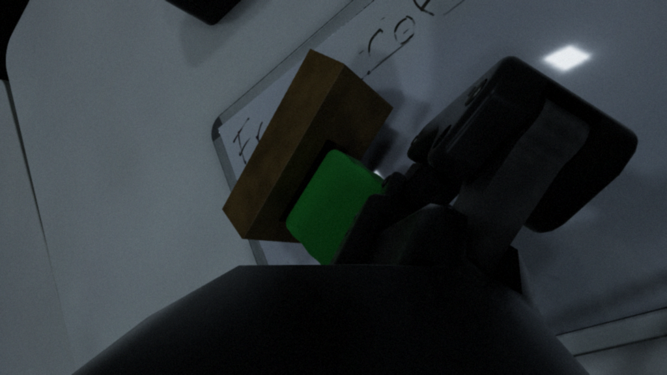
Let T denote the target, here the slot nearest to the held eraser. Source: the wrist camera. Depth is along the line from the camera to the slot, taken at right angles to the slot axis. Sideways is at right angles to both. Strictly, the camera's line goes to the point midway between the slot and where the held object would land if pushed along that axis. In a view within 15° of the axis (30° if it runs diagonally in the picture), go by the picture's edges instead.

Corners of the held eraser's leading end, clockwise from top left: [329, 148], [348, 157], [305, 223], [283, 220]
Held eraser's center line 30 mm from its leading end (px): [349, 218]
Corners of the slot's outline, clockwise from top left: [327, 138], [349, 149], [303, 224], [278, 220]
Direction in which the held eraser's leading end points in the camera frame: [-0.63, -0.55, 0.55]
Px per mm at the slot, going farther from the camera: 1.1
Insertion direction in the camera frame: [-0.60, -0.52, 0.60]
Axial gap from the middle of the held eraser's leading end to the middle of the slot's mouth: 3.2 mm
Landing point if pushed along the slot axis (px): [313, 185]
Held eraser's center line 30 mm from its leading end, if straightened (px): [347, 217]
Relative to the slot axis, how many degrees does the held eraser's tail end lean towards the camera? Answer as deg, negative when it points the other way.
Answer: -4
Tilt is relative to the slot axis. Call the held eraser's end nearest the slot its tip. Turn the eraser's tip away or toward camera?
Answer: away
